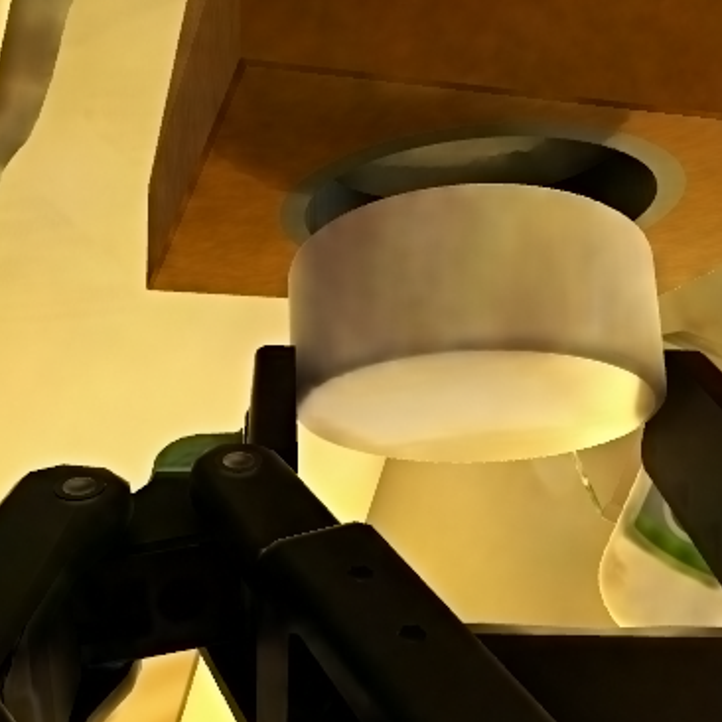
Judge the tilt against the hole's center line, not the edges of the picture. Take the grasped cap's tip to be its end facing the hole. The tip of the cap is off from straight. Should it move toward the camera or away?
toward

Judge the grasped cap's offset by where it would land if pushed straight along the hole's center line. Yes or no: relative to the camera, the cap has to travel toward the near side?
No

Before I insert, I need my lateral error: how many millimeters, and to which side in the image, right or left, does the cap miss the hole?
2.7 mm, left
